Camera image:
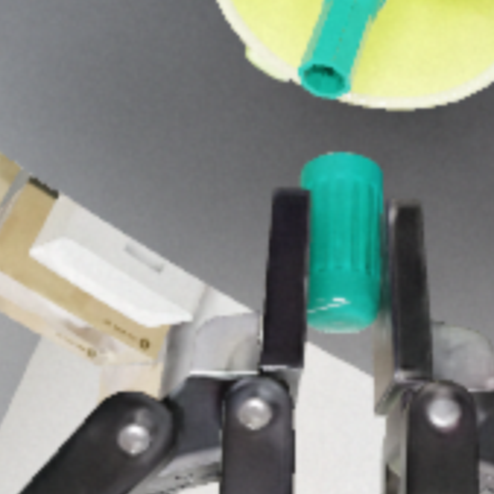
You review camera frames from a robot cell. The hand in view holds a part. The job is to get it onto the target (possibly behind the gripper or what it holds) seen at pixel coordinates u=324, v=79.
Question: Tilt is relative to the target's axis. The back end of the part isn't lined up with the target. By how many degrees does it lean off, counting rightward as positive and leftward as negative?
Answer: +13°
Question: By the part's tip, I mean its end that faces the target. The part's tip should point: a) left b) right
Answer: b
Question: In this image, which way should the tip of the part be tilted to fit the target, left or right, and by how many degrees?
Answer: Right, 13 degrees
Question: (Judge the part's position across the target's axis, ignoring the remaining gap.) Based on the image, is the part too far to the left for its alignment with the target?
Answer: No
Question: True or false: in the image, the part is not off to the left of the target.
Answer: True
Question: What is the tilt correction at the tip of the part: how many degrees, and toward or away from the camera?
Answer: 3° toward the camera
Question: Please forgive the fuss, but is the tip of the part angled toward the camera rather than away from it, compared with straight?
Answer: No
